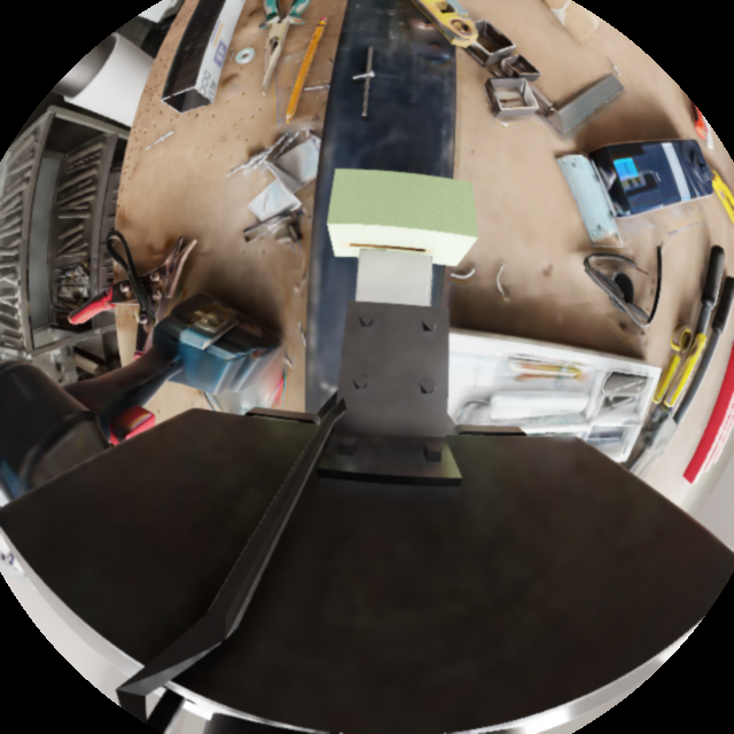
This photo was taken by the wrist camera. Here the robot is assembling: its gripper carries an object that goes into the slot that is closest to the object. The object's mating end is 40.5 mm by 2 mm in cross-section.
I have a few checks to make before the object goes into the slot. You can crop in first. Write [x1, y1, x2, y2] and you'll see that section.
[290, 190, 470, 370]
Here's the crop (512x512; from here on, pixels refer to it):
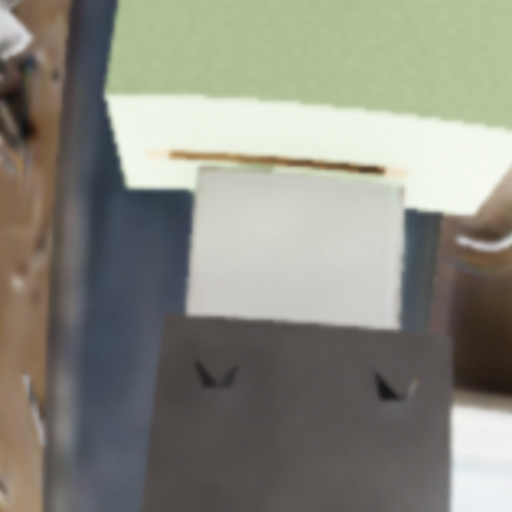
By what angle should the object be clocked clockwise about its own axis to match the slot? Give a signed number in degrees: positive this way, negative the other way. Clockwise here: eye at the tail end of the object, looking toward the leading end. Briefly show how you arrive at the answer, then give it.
Across its leading end, its midline runs from (197, 166) to (404, 179)
Matched to the slot, that would run from (197, 164) to (403, 181)
So it's rolled about 3° anticlockwise
Answer: 3
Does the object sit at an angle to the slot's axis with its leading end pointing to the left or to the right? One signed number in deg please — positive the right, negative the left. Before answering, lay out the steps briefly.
Leading end at (301, 171)
20 mm back along its center line: (296, 270)
If it were straight, that would be at (297, 266)
The difference has a component of 0.5 px to the left
At about 5.32 px/mm, that's 0.5 / 5.32 = 0.1 mm
Its tail end leans asin(0.1 / 20) = 0° that way
Answer: 0
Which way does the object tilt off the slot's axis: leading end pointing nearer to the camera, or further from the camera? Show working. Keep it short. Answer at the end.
Leading end at (301, 171)
20 mm back along its center line: (296, 270)
If it were straight, that would be at (297, 266)
The difference has a component of 6.1 px further from the camera
At about 1.79 px/mm, that's 6.1 / 1.79 = 3.4 mm
Its tail end leans asin(3.4 / 20) = 10° that way, so its leading end points nearer to the camera
Answer: nearer
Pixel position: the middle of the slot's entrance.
(277, 161)
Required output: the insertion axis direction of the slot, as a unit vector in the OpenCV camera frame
[0.07, -1.00, 0.06]
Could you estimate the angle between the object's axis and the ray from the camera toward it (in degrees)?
73°
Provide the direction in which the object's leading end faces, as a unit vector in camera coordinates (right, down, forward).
[0.06, -0.99, -0.11]
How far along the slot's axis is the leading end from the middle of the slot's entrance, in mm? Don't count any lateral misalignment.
1.1 mm
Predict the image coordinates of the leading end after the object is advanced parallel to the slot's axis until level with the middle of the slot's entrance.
(301, 166)
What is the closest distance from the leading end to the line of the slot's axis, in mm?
4.9 mm
